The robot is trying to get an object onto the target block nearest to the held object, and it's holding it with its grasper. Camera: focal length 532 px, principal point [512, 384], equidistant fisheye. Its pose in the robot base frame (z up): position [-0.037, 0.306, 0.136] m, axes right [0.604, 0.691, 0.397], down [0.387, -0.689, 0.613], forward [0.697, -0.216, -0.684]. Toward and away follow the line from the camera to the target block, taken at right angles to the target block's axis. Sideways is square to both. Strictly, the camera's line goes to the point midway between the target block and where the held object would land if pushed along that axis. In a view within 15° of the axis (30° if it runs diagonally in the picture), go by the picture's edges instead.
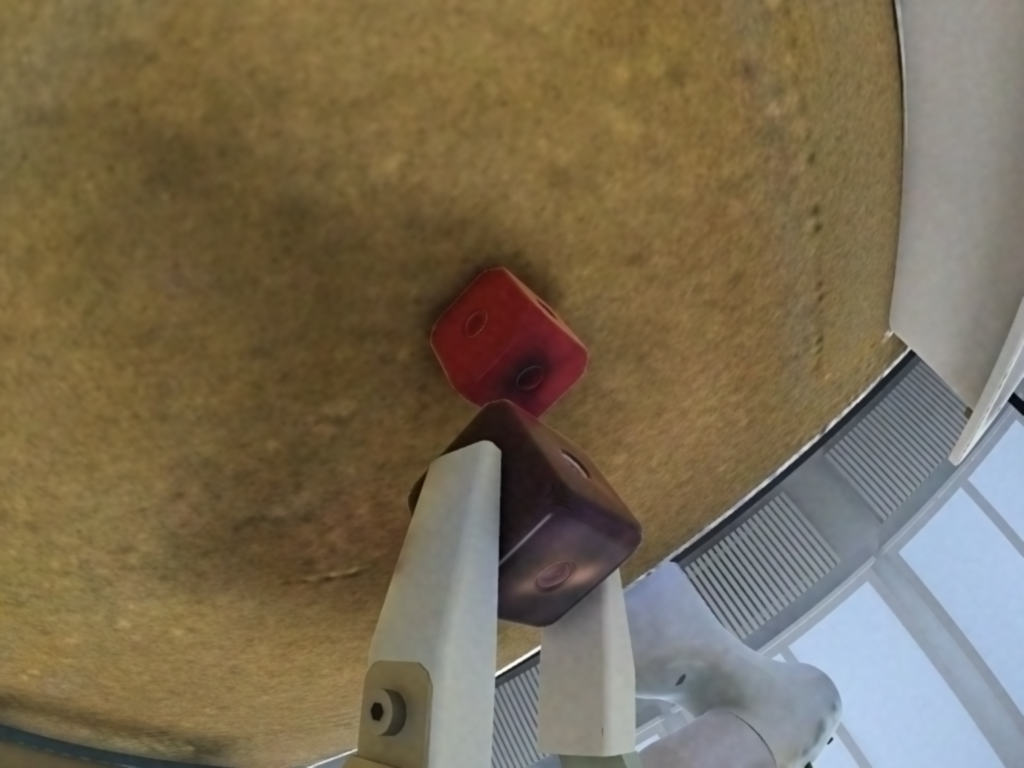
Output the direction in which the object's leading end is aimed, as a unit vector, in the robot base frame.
[0.12, -0.07, -0.99]
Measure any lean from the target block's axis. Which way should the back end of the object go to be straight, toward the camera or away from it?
Away from the camera, by 7.6°.
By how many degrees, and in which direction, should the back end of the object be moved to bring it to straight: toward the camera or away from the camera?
7.6°, away from the camera
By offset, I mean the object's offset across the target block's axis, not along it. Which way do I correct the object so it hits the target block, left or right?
right
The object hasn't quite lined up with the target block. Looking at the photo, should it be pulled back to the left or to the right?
It should be pulled back to the right.
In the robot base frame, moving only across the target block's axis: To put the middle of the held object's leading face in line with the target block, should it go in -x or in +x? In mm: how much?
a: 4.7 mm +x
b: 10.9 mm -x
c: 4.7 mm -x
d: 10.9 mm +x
d
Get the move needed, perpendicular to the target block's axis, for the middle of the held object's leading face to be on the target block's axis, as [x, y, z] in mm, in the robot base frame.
[10.9, 18.3, 0.0]
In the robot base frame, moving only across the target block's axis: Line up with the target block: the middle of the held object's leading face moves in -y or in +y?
+y
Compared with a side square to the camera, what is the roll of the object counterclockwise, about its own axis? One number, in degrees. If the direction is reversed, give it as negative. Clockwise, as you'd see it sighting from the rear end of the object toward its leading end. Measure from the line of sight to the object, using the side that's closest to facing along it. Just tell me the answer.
25.4
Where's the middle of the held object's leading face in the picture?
[495, 469]
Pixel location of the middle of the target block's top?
[531, 379]
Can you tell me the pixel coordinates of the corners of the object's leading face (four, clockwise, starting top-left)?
[493, 389], [581, 446], [496, 532], [400, 493]
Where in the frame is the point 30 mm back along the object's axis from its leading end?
[543, 557]
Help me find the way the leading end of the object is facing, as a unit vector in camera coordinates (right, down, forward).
[-0.37, -0.52, 0.77]
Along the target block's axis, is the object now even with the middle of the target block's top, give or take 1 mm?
No
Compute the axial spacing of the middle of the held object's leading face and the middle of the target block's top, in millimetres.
23.5 mm
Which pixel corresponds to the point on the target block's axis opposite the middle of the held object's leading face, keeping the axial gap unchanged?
[570, 434]
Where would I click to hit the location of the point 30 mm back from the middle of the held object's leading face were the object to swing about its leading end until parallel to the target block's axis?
[546, 565]
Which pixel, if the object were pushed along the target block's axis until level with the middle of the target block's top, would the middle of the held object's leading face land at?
[463, 409]
